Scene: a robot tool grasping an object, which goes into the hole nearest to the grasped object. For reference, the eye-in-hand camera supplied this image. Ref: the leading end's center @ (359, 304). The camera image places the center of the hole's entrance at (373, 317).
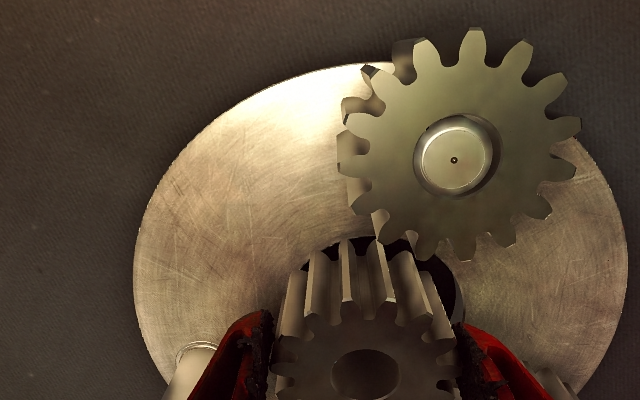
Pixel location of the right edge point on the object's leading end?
(436, 297)

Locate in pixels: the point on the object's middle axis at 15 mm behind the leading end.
(362, 343)

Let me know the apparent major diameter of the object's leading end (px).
154 px

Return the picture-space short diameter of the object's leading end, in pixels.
124 px

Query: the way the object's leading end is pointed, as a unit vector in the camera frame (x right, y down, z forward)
[0.03, -0.39, 0.92]

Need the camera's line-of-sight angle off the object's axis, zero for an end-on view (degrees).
37.7°

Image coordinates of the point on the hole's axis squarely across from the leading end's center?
(373, 319)

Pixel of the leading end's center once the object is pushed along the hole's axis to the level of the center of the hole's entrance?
(358, 302)

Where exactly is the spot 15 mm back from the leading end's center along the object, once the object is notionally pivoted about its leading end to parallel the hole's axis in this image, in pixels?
(362, 342)

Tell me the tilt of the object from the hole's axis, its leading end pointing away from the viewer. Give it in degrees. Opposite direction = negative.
-2.0

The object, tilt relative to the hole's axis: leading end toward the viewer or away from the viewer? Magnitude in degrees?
toward, 2.0°

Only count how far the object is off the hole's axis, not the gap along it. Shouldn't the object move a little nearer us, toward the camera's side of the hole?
No

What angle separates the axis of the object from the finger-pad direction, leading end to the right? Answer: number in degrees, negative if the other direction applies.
0.4

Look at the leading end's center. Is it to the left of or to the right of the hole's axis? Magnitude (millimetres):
left, 3.5 mm

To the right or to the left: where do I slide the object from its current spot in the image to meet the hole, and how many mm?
To the right, 3.5 mm

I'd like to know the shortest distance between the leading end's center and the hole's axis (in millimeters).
6.4 mm
